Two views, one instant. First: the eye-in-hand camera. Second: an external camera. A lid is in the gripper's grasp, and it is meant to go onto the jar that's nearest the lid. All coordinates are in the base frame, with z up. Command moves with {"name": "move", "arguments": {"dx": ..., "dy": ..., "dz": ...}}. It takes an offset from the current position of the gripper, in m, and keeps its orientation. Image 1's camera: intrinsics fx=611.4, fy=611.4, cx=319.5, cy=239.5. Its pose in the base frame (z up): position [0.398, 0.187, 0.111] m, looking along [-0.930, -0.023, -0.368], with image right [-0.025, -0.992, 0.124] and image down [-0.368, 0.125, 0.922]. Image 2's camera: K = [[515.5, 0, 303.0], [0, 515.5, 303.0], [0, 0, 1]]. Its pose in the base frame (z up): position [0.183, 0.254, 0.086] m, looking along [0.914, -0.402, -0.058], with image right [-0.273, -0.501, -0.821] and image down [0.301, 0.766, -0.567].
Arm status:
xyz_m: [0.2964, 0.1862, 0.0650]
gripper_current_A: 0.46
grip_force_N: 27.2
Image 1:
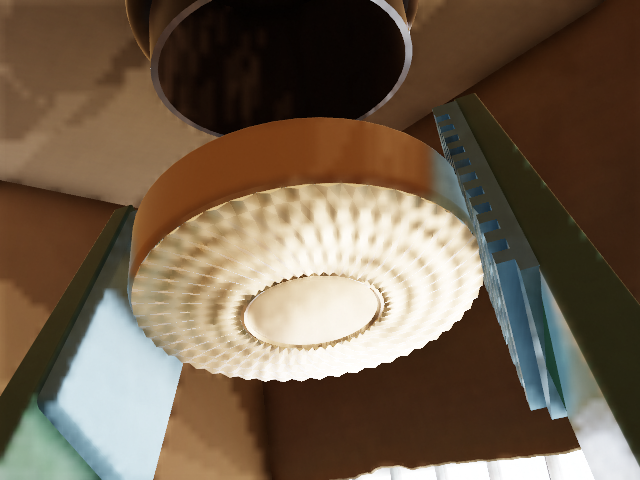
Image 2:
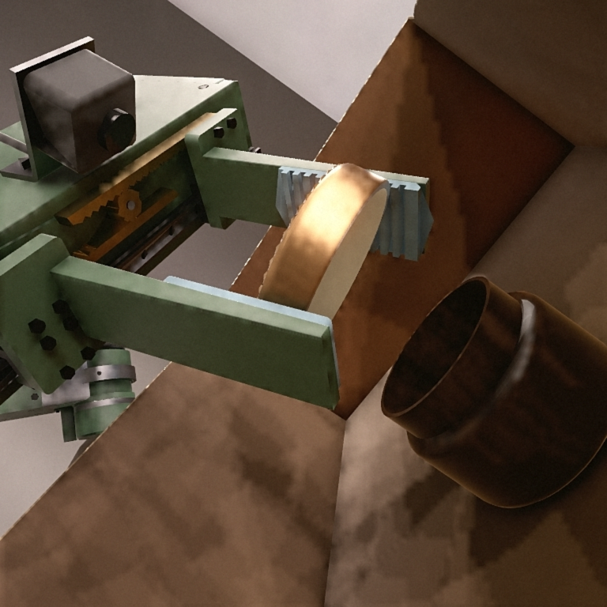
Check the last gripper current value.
0.46 A
